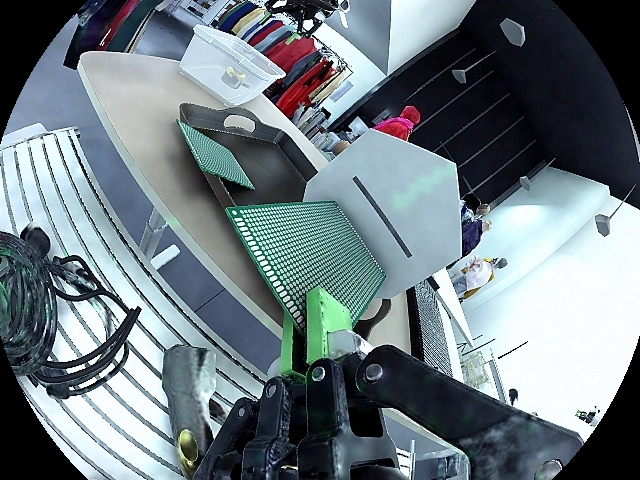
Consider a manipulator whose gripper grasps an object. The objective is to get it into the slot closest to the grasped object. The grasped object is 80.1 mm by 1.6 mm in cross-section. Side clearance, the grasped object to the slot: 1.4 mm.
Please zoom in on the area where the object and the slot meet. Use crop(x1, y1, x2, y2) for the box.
crop(230, 150, 480, 400)
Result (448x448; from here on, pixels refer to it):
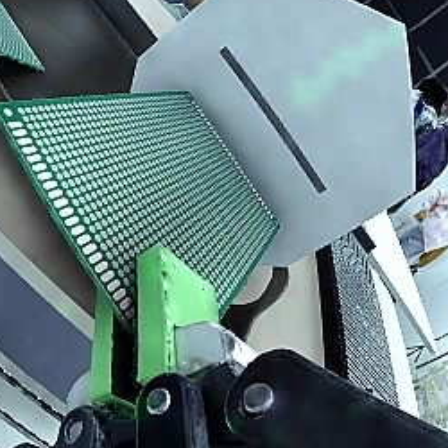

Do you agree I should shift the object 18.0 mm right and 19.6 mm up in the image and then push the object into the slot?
No. Swing the object's rear end 4° right and 2° down in the image, pivoting on its leading end. Then make that move, and slide it straight in.

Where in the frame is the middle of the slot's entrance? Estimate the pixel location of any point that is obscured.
(274, 119)

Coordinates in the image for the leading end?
(233, 158)

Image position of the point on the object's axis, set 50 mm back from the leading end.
(193, 180)

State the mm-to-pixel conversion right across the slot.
2.1

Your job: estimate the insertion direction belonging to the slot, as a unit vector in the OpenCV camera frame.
[0.40, -0.22, 0.89]

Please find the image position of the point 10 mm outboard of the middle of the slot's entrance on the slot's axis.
(270, 122)

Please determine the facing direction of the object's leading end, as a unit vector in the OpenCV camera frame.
[0.46, -0.17, 0.87]

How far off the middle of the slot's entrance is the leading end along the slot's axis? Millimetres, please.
Hard to tell when looking along the axis: roughly 0 to 17 mm. A side view would help.

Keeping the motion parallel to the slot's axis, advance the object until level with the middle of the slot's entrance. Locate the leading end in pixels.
(235, 156)
